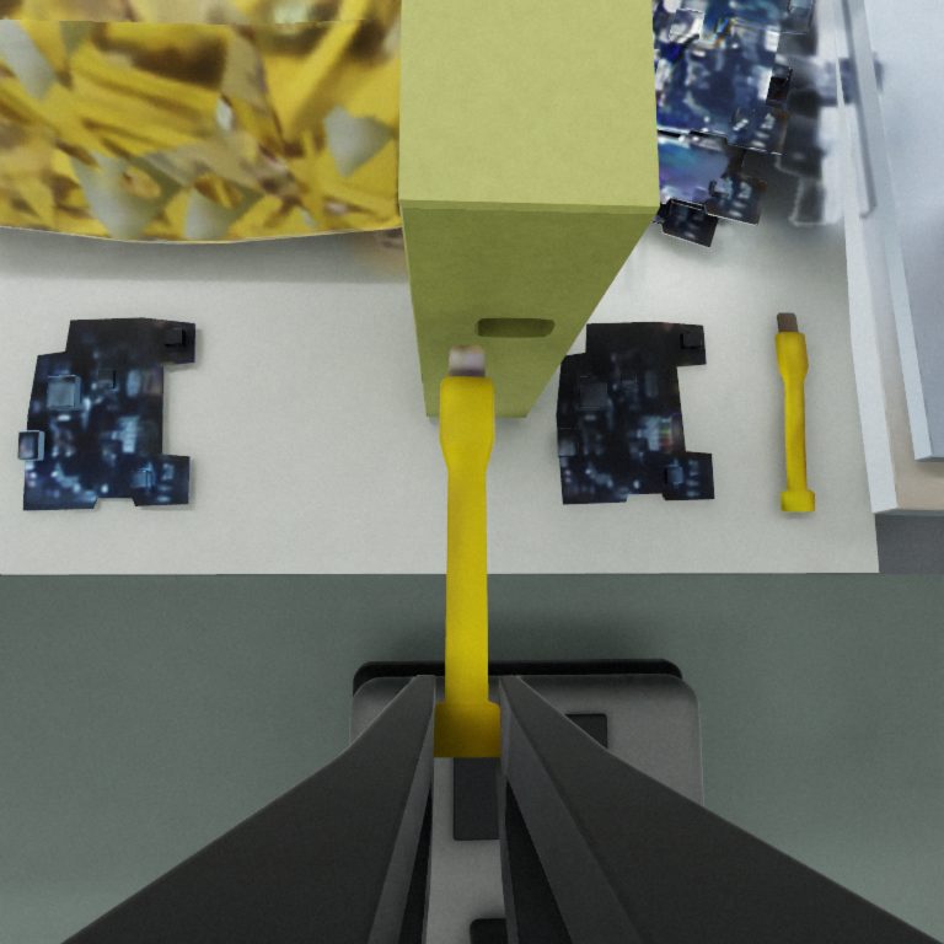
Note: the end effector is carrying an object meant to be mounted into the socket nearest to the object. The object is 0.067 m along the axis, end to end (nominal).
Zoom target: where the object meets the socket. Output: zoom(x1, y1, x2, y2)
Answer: zoom(240, 240, 570, 570)
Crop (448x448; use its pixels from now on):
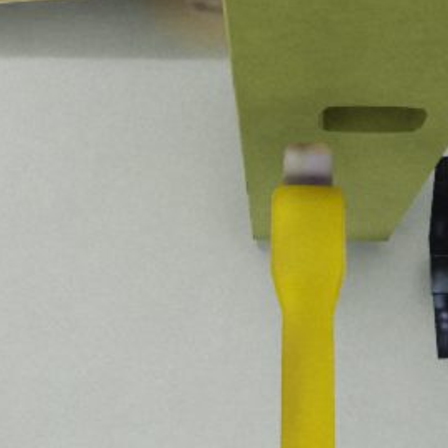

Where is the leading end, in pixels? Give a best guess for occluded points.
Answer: (308, 146)

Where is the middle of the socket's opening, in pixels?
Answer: (372, 120)

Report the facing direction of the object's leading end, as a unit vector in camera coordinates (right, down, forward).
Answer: [0.00, -0.94, 0.35]

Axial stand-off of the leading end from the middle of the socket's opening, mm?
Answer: 6.2 mm

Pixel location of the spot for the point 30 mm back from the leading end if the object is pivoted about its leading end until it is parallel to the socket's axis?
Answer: (308, 371)

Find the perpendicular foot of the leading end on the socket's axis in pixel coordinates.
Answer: (372, 161)

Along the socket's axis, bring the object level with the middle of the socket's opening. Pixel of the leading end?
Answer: (308, 101)

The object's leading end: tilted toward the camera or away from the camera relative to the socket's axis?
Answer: away

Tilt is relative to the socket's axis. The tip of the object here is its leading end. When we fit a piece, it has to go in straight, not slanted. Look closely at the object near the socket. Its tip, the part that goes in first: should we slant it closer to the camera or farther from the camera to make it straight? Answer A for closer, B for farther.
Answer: A

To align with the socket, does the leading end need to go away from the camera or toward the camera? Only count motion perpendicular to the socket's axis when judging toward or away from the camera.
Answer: away

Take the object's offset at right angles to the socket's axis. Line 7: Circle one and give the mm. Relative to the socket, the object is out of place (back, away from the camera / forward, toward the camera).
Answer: Forward, toward the camera, 7.1 mm
